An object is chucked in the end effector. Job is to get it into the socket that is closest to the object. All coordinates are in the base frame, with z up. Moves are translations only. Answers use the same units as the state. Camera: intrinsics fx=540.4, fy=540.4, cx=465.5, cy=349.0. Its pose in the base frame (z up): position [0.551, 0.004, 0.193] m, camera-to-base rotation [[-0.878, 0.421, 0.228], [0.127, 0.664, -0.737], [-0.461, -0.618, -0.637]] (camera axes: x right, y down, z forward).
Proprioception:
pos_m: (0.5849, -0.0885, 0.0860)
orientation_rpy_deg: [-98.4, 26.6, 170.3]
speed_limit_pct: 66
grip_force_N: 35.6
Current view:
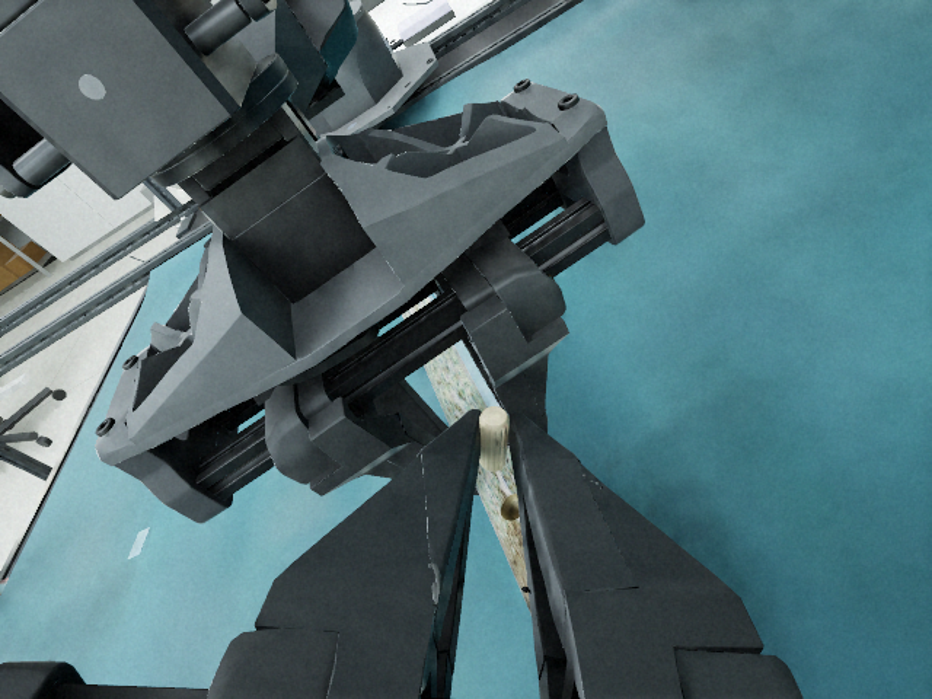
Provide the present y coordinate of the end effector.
-0.0885 m
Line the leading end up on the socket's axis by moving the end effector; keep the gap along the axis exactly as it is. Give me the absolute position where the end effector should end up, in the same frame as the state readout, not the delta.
(0.5863, -0.0810, 0.0860)
